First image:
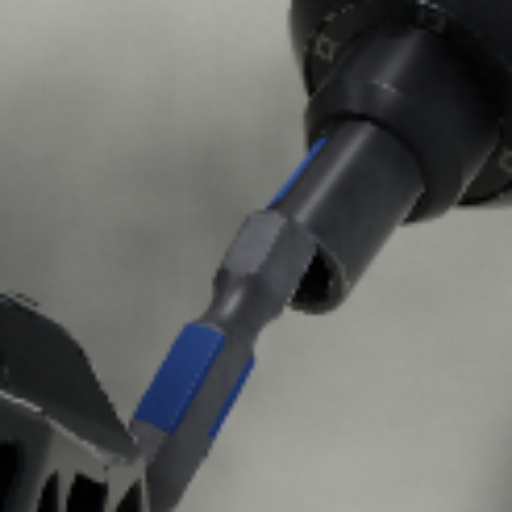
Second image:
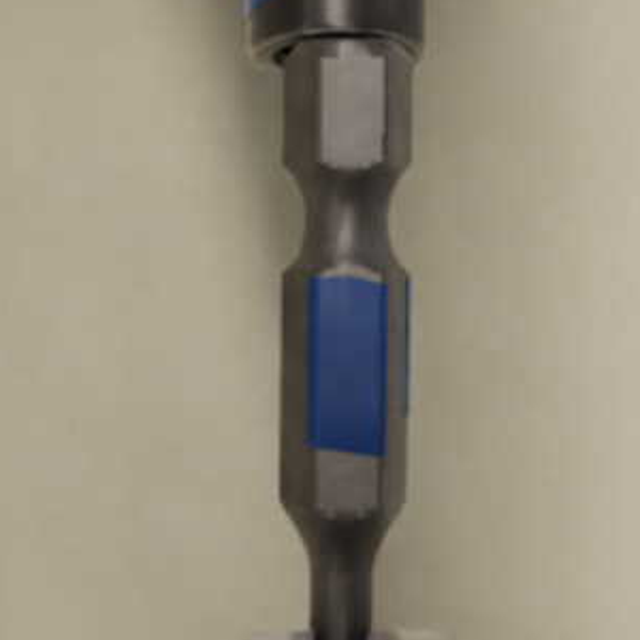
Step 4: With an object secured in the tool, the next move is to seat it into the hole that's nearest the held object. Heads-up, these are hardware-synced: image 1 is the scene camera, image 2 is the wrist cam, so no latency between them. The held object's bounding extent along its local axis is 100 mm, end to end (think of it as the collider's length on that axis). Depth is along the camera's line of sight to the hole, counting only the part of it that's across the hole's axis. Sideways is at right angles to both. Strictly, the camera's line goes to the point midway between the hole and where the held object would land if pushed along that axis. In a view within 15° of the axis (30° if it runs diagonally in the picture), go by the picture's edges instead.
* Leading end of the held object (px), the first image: [284, 230]
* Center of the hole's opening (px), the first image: [294, 270]
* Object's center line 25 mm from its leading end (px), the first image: [147, 476]
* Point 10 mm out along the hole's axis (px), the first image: [237, 347]
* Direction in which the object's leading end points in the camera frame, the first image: [0.39, -0.75, 0.53]
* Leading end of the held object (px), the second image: [348, 42]
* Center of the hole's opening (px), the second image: [336, 57]
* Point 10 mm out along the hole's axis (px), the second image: [335, 229]
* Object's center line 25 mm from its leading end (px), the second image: [342, 493]
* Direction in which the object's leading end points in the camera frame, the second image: [0.00, -1.00, -0.08]
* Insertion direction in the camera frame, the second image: [0.02, -0.99, 0.10]
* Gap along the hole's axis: 0.5 mm
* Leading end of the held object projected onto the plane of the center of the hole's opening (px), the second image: [348, 33]
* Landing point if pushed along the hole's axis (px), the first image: [286, 227]
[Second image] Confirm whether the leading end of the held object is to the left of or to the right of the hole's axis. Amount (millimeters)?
Right, 0.6 mm
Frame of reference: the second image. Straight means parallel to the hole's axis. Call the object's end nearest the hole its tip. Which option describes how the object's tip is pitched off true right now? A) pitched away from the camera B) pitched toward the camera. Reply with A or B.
B
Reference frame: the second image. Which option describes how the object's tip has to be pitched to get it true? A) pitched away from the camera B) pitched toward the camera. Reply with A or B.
A
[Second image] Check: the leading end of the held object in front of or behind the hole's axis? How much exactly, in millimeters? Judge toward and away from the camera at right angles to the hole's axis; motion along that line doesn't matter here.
In front, 4.8 mm
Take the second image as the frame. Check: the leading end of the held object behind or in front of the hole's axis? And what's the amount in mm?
In front, 4.8 mm
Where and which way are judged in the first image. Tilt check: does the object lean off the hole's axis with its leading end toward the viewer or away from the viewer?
Toward
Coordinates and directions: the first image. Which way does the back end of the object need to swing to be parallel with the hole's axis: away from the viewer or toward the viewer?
Toward
